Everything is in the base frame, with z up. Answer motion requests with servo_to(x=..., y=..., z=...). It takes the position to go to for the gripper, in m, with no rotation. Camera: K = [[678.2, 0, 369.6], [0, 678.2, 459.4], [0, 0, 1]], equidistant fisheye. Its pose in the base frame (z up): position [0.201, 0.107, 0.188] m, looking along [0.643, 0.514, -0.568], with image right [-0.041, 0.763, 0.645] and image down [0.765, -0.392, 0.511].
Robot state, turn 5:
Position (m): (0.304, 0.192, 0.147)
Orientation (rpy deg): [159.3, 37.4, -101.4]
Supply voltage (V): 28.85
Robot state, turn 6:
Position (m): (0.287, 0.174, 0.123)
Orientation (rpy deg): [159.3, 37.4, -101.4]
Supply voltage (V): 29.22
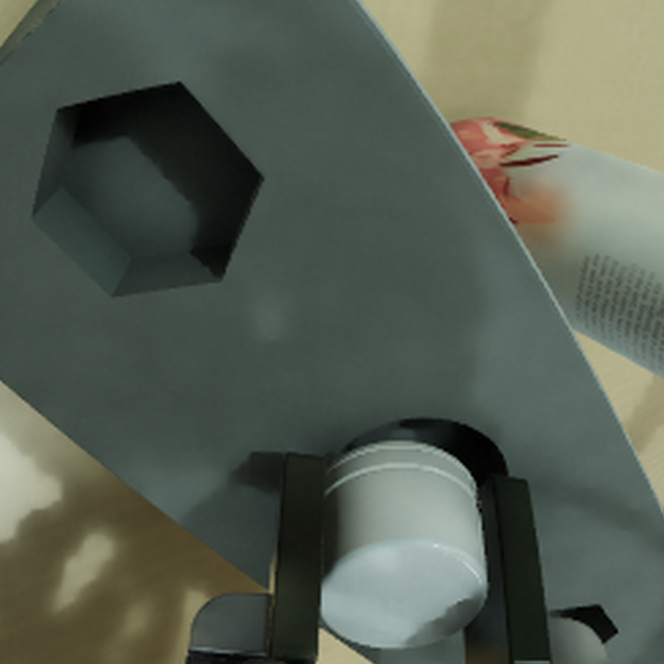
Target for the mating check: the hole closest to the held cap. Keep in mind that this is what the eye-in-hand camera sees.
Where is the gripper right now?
(0.287, 0.174, 0.123)

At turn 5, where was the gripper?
(0.304, 0.192, 0.147)
